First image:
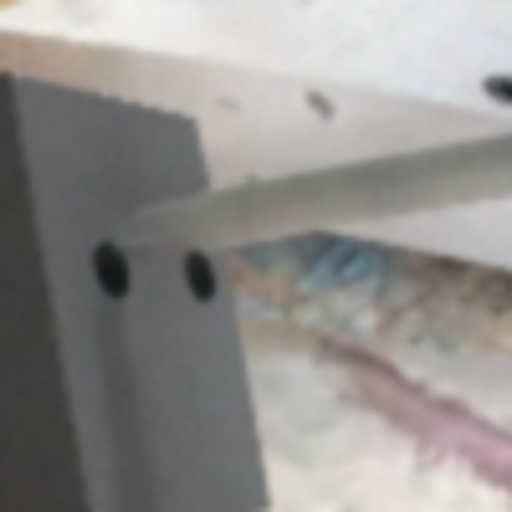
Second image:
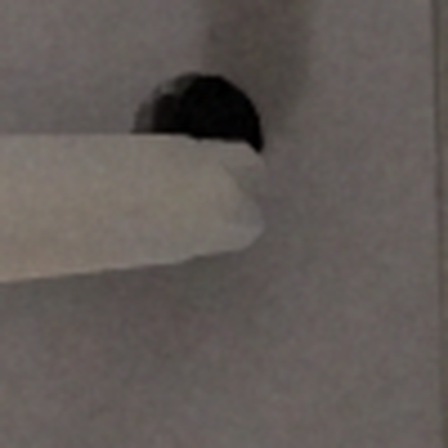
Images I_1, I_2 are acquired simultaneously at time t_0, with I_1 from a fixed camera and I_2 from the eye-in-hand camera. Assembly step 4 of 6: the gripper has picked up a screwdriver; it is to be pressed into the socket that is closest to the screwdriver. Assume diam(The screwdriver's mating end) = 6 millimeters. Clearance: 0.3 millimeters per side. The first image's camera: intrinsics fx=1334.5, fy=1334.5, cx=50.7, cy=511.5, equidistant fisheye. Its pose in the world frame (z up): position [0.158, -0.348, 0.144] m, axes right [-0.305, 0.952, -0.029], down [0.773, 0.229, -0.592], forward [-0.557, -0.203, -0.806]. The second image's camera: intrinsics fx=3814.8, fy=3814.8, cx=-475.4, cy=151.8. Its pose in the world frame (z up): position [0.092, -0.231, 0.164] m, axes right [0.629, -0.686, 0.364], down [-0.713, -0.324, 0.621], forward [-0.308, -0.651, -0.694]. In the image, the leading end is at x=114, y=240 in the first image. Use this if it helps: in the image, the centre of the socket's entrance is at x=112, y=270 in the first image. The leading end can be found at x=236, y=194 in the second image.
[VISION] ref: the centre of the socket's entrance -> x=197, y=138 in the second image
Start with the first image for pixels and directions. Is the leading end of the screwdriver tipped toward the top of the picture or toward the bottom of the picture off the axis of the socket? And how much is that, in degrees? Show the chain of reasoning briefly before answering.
Leading end at x=114, y=240
30 mm back along its center line: x=380, y=188
If it were straight, that would be at x=365, y=163
The difference has a component of 28.3 px toward the bottom of the picture
At about 10.33 px/mm, that's 28.3 / 10.33 = 2.7 mm
Its rear end leans asin(2.7 / 30) = 5° that way, so its leading end points toward the top of the picture
Answer: Up, 5 deg
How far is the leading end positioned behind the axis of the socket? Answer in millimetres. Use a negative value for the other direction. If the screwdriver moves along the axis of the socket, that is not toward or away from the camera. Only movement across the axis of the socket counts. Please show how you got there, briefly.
The first image: leading end at x=114, y=240, socket at x=112, y=270
The second image: leading end at x=236, y=194, socket at x=197, y=138
Let g be the gap along the axis, d the offset away from the first image's camera, and s the offset downward in the first image
s ≈ -3.0 mm
In the first image it looks 1.2 mm out along the axis: 0.84 g + 0.55 d + 0.01 s = 1.2
In the second image it looks -0.9 mm out along the axis: 0.21 g + 0.97 d - 0.12 s = -0.9
Solving: g = 2.7 mm, d = -1.9 mm
Answer: -1.9
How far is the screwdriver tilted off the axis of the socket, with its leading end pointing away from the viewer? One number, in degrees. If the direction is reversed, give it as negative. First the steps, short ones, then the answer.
If it were straight, the screwdriver would be seen about 57° from end-on
It's seen about 62° from end-on
Its rear end leans 62 - 57 = 5° away from the viewer, so its leading end points toward the viewer
Answer: -5
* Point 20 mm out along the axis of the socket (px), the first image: x=269, y=223
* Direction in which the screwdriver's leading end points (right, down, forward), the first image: [-0.84, 0.08, 0.53]
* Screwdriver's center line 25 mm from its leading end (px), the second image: x=66, y=204
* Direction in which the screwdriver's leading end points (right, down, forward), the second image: [0.46, -0.01, 0.89]
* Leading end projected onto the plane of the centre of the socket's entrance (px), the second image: x=247, y=189
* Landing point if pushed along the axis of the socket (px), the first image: x=94, y=246
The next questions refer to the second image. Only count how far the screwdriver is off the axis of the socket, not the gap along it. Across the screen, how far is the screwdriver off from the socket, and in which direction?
2.5 mm to the right
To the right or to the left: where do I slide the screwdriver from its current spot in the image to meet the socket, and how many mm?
To the left, 2.5 mm
